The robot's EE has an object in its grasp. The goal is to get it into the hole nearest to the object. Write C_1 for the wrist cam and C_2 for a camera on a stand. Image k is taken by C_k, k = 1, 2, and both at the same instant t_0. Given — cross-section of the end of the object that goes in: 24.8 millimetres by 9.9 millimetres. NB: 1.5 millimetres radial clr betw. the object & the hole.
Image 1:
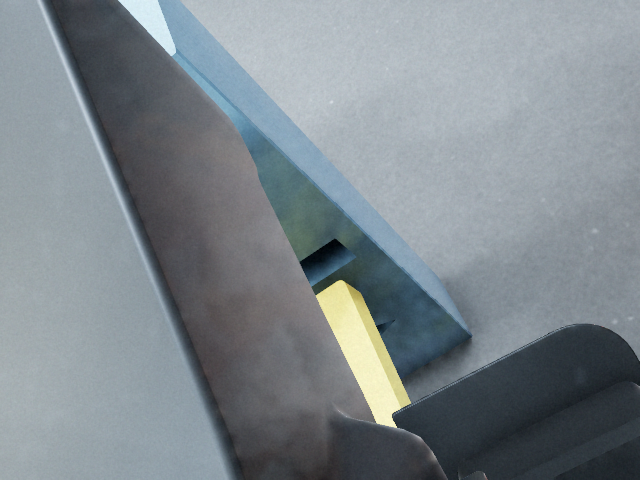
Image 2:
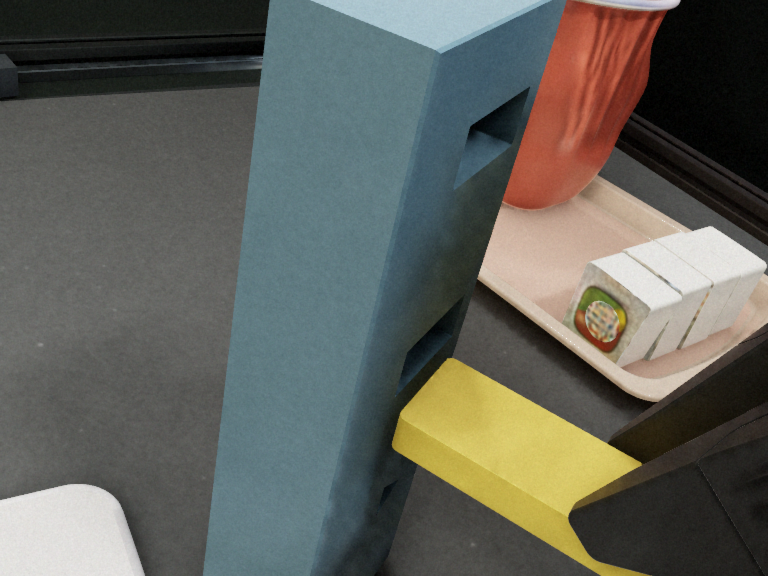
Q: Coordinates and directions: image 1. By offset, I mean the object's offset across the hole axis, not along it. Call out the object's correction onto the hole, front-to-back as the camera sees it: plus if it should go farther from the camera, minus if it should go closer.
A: -13.0 mm
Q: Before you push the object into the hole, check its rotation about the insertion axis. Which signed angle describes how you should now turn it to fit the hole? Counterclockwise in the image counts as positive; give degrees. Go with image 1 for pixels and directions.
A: -1.7°
